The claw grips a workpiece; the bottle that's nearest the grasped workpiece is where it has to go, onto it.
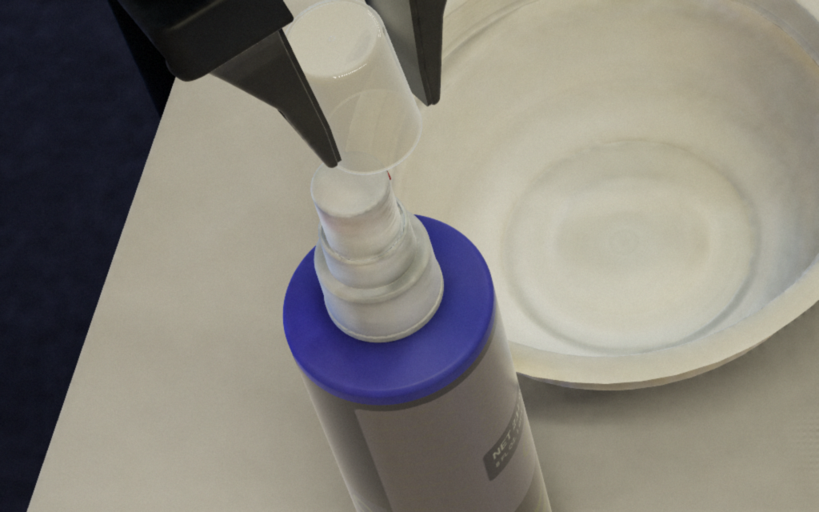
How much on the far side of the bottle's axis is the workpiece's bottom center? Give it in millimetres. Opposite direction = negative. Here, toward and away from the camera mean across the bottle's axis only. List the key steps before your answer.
Bottom at (371, 131), bottle at (348, 181)
Gap along the axis ≈ 12.6 mm
Pushed straight on, it lands at (381, 164)
Its miss has a component of 6.3 px farther from the camera
Scale that way ≈ 3.71 px/mm
Offset = 6.3 / 3.71 = 1.7 mm
Answer: 1.7

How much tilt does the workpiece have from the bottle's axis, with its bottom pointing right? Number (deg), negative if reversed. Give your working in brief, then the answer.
Bottom at (371, 131)
30 mm back along its center line: (336, 49)
If it were straight, that would be at (345, 46)
The difference has a component of 9.2 px left
At about 4.92 px/mm, that's 9.2 / 4.92 = 1.9 mm
Its upper end leans asin(1.9 / 30) = 4° that way, so its bottom points right
Answer: 4
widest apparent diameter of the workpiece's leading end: 104 px
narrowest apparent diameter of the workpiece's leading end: 82 px
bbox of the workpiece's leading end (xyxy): [321, 88, 422, 175]
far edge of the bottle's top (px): (339, 151)
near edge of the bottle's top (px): (358, 213)
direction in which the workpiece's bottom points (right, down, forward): [0.22, 0.51, 0.83]
